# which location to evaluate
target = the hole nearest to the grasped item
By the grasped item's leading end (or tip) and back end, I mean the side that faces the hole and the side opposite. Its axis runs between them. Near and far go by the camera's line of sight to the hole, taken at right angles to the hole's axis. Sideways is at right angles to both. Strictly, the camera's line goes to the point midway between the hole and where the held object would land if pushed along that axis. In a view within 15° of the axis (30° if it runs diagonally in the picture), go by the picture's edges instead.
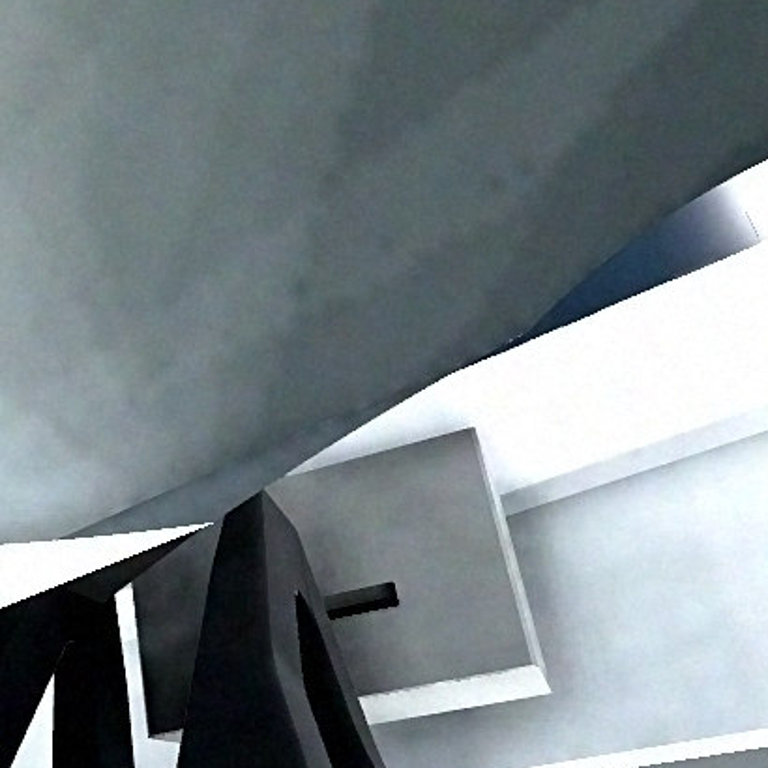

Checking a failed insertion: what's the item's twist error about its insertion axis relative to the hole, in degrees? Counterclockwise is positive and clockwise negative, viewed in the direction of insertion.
23°
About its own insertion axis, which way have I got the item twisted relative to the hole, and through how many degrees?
Counterclockwise, through 23 degrees.
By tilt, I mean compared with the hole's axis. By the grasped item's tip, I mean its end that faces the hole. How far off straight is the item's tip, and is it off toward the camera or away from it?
4°, toward the camera
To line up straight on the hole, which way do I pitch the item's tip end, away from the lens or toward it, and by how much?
Away from the lens, 4°
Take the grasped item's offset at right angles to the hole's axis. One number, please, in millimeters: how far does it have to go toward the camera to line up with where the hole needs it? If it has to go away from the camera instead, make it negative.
+17.6 mm
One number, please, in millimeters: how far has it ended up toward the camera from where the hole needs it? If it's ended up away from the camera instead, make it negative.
-17.6 mm
